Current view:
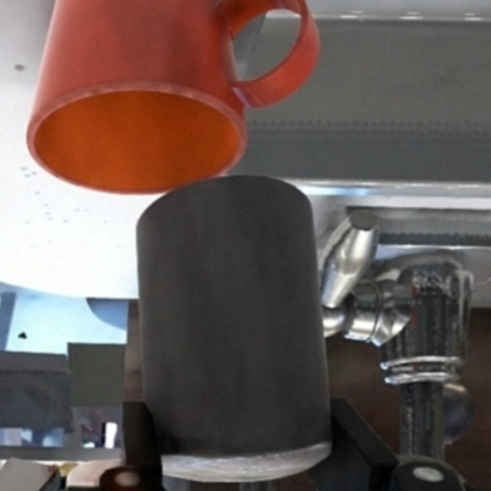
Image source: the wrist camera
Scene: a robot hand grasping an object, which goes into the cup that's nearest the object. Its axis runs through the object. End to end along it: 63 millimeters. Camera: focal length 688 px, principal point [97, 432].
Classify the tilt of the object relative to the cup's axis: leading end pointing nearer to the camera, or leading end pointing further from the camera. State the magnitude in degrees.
7.1° further

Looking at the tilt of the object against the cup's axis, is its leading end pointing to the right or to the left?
Left

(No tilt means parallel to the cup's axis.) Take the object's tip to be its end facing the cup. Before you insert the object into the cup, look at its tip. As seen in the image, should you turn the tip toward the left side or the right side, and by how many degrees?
The right side, 4.1 degrees

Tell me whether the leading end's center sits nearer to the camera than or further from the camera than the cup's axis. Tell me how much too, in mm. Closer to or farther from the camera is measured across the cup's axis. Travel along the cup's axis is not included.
7.9 mm nearer

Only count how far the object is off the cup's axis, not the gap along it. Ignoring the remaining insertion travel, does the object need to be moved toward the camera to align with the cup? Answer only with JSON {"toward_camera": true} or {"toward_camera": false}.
{"toward_camera": false}
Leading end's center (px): [221, 223]
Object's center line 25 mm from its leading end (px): [228, 317]
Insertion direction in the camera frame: [0.03, -1.00, 0.08]
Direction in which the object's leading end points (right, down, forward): [-0.03, -0.98, 0.21]
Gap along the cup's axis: 23.7 mm
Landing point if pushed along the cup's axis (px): [223, 131]
